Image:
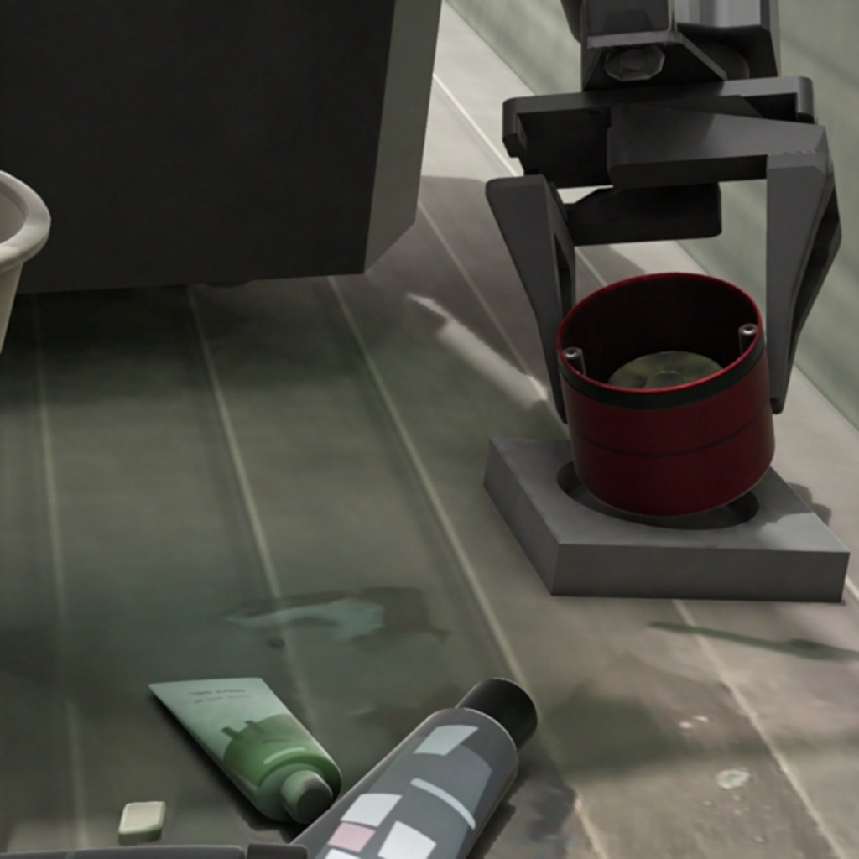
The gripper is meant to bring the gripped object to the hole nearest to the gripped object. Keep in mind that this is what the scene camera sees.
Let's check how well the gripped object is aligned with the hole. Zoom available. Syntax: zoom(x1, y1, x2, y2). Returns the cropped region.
zoom(460, 300, 840, 680)
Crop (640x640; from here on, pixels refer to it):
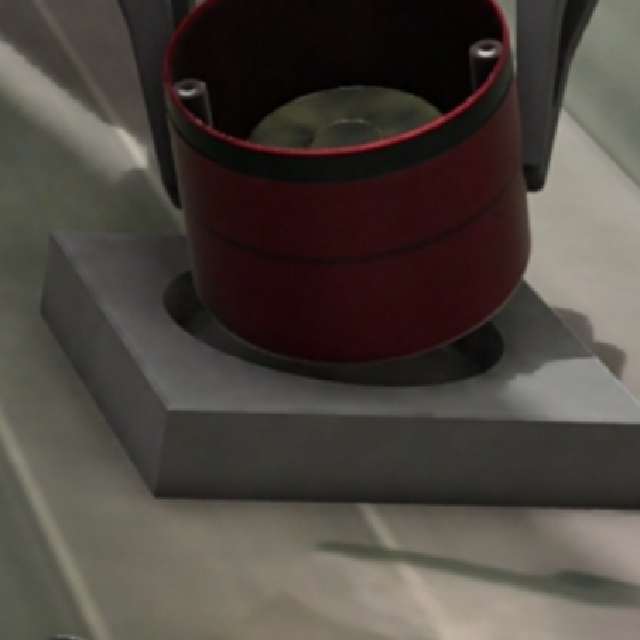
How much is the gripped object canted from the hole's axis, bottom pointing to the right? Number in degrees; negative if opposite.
+13
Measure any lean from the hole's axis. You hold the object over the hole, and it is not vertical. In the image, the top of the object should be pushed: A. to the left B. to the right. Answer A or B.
B
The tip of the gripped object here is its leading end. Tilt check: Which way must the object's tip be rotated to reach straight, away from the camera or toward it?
The tip must be rotated 20° toward the camera.
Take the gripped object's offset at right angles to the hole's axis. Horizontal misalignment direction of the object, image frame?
right
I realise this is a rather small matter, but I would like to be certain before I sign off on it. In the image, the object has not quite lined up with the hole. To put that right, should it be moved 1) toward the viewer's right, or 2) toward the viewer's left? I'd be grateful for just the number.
2
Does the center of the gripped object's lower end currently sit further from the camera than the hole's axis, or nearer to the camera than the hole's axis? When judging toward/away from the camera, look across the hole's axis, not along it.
Nearer
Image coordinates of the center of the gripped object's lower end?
(362, 260)
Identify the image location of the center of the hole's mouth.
(333, 320)
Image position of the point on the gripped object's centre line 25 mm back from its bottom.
(348, 158)
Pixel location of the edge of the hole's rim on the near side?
(323, 380)
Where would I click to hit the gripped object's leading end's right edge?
(531, 257)
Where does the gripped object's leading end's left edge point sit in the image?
(195, 263)
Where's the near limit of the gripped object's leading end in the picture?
(359, 367)
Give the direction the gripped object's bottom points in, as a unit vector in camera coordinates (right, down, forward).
[0.16, 0.79, 0.59]
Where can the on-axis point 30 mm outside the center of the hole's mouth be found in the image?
(356, 177)
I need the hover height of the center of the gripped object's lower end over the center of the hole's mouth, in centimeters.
1.38
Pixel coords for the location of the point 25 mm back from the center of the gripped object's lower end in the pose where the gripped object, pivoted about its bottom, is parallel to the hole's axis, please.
(381, 139)
